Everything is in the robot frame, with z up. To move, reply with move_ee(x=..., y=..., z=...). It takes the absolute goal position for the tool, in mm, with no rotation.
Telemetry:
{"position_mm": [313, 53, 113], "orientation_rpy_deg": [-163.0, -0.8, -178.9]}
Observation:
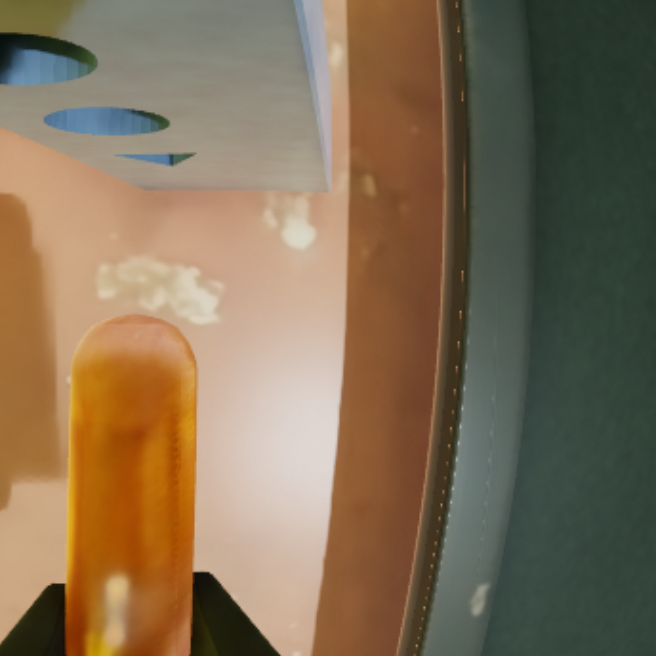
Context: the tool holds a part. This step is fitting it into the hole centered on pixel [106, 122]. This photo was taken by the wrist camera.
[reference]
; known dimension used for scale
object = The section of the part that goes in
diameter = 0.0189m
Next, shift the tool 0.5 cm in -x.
move_ee(x=308, y=53, z=113)
